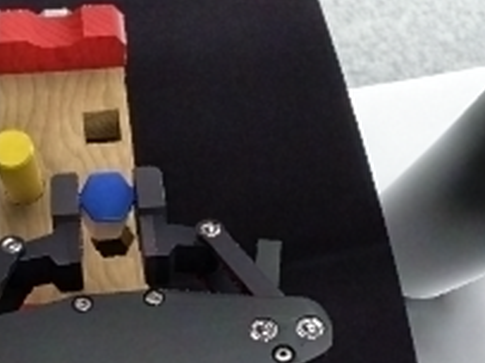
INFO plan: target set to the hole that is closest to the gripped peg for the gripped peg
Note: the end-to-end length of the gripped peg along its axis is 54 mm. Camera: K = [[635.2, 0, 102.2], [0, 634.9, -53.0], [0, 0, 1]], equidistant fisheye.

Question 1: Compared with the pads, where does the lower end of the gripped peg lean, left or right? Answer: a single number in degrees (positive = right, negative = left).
0

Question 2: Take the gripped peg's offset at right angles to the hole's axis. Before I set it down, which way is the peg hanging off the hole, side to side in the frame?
Left

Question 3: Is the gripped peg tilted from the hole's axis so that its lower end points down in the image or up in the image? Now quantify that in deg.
Up, 9 degrees

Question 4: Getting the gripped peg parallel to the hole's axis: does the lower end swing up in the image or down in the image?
Down

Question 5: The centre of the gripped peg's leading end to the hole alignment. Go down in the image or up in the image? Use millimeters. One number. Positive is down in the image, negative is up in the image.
+1.9

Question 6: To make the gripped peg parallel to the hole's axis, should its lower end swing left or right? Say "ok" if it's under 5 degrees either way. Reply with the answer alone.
ok
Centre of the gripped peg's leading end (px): (105, 220)
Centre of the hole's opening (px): (112, 238)
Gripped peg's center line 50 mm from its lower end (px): (106, 198)
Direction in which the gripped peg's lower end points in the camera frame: [0.00, 0.53, 0.85]

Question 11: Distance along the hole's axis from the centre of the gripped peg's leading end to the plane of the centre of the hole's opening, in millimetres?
Can't tell exactly from nearly end-on: about 9 to 36 mm. A side view would settle it.
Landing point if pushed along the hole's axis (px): (105, 233)
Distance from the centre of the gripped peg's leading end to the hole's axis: 3.6 mm
